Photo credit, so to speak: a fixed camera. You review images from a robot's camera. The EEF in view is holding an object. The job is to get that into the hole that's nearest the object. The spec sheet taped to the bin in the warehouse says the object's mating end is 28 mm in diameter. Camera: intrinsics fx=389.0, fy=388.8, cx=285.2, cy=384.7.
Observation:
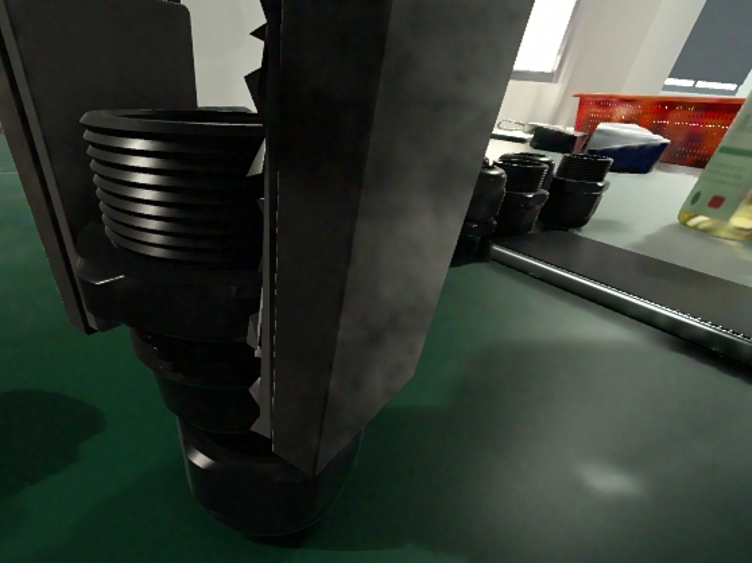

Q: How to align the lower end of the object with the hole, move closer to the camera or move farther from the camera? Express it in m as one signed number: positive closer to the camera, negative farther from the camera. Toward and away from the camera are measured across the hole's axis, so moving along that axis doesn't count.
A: -0.005
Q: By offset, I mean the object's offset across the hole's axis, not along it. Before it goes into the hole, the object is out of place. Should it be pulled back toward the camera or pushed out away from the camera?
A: Pushed out
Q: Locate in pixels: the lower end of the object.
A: (234, 398)
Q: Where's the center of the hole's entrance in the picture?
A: (268, 396)
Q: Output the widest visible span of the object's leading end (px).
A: 116
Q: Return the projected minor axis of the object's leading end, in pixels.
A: 73
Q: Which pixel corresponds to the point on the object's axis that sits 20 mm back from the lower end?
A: (229, 303)
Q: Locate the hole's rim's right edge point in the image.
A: (345, 395)
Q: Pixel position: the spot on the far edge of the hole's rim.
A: (266, 354)
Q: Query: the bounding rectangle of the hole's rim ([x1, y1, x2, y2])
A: [190, 354, 346, 454]
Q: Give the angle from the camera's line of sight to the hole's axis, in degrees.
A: 51
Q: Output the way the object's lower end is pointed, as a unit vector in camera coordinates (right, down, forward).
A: [-0.04, 0.80, 0.60]
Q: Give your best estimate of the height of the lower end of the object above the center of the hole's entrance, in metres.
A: 0.004
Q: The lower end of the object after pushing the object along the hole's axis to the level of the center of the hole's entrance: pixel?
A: (235, 412)
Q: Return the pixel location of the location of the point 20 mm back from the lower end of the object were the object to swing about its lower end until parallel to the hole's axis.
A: (230, 304)
